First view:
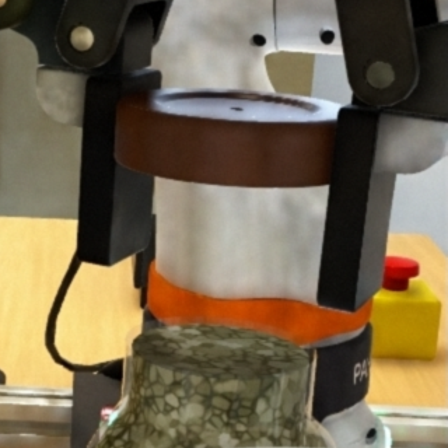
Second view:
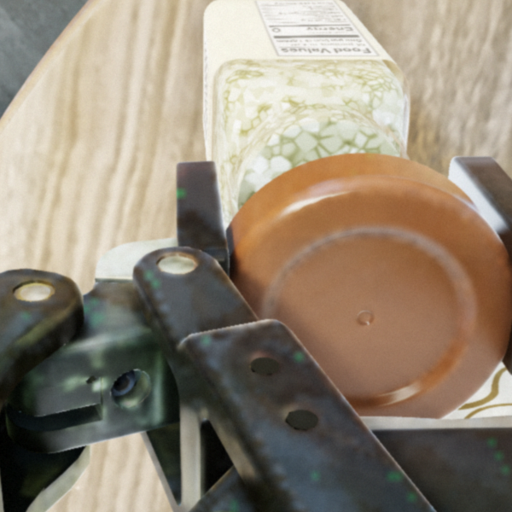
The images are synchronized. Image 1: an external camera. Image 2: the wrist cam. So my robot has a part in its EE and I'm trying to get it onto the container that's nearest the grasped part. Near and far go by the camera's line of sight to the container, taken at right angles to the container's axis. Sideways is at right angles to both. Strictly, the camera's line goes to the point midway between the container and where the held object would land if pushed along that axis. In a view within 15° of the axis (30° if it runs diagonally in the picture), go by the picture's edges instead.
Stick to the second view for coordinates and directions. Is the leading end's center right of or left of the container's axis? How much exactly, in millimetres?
left, 0.3 mm
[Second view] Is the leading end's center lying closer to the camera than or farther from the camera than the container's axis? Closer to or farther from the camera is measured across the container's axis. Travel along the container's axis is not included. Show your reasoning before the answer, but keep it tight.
The second view: leading end at [352, 283], container at [324, 205]
The first view: leading end at [232, 165], container at [220, 343]
Let g be the gap along the axis, d the offset away from the second view's camera, and s the offset to the right in the second view
s ≈ -0.3 mm
In the second view it looks 13.0 mm out along the axis: 0.43 g + 0.9 d = 13.0
In the first view it looks 33.8 mm out along the axis: 0.95 g - 0.3 d + 0.01 s = 33.8
Solving: g = 34.9 mm, d = -2.2 mm
So: closer
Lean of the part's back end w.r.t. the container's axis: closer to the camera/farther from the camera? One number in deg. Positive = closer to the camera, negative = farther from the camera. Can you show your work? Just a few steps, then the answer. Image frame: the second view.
Leading end at [352, 283]
10 mm back along its center line: [364, 314]
If it were straight, that would be at [364, 315]
The difference has a component of 0.9 px closer to the camera
At about 5.82 px/mm, that's 0.9 / 5.82 = 0.2 mm
Its back end leans asin(0.2 / 10) = 1° that way, so its leading end points farther from the camera
So: 1
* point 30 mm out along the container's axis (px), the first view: [232, 192]
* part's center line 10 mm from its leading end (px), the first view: [237, 112]
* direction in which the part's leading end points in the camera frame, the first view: [-0.04, 0.97, 0.24]
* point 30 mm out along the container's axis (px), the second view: [353, 279]
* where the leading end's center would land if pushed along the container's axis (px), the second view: [319, 196]
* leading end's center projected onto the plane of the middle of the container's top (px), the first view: [218, 340]
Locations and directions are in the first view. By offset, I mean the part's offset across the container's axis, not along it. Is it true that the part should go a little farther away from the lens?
No
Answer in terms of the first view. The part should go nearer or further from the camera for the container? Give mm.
Nearer, 2.2 mm.
